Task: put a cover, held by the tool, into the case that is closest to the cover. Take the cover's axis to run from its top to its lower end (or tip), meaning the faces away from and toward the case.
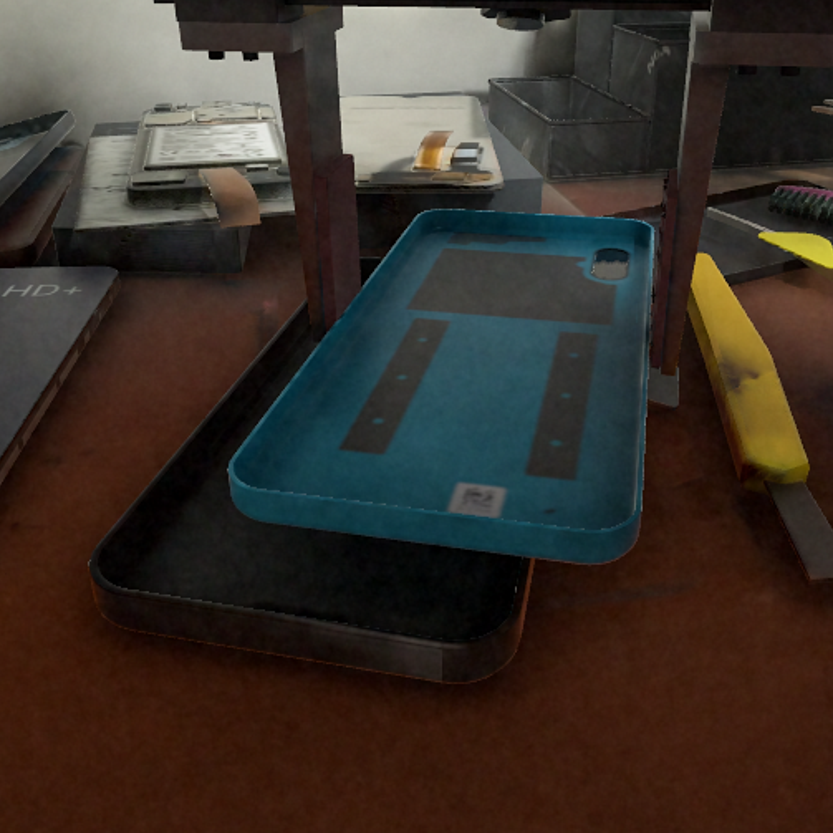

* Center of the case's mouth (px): [397, 384]
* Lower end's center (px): [493, 345]
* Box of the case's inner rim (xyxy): [74, 256, 578, 648]
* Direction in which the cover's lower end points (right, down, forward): [0.02, 0.91, 0.42]
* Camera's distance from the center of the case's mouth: 23.5 cm
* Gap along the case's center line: 8 mm
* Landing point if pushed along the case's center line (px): [492, 372]
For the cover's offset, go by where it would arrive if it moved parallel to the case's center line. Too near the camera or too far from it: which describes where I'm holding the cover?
Too far from it.
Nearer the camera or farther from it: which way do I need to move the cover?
Nearer the camera.
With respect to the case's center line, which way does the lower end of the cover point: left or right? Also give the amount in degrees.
Right, 1.1 deg
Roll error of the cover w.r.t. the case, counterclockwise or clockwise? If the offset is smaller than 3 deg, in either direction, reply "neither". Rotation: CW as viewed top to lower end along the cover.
neither
